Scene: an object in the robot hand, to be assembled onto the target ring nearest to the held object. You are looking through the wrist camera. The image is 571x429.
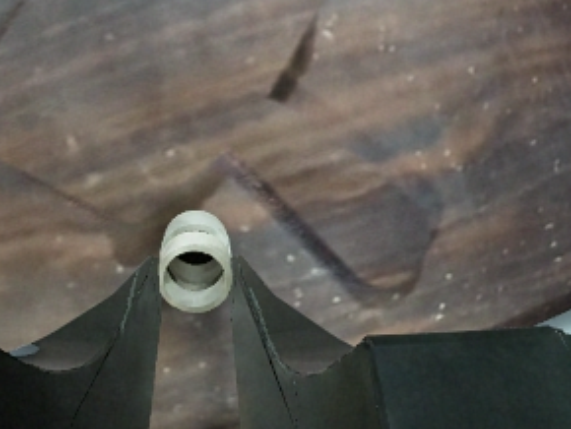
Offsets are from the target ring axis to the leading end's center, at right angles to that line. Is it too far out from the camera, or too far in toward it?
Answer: Too far out from the camera, 1.6 mm.
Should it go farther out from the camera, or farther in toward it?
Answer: Farther in toward the camera, 1.6 mm.
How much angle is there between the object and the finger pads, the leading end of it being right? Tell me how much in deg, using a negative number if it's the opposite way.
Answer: 0.1
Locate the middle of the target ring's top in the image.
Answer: (195, 257)
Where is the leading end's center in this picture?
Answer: (195, 264)
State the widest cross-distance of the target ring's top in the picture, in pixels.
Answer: 72 px
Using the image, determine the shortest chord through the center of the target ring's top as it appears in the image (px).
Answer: 67 px
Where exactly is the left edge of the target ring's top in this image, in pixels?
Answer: (159, 255)
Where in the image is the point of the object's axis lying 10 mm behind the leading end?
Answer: (194, 278)
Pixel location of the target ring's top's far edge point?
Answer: (193, 290)
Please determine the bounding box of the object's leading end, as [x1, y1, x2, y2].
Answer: [159, 230, 231, 296]
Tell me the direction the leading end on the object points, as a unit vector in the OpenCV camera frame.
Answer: [0.03, -0.36, 0.93]
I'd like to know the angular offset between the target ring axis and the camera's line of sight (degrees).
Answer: 19.1°
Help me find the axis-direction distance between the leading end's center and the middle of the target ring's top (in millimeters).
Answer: 1.5 mm
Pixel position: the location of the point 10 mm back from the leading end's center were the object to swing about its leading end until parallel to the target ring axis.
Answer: (194, 276)
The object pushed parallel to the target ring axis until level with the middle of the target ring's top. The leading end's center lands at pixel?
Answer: (195, 262)
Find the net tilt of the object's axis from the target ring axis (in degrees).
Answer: 3.7°
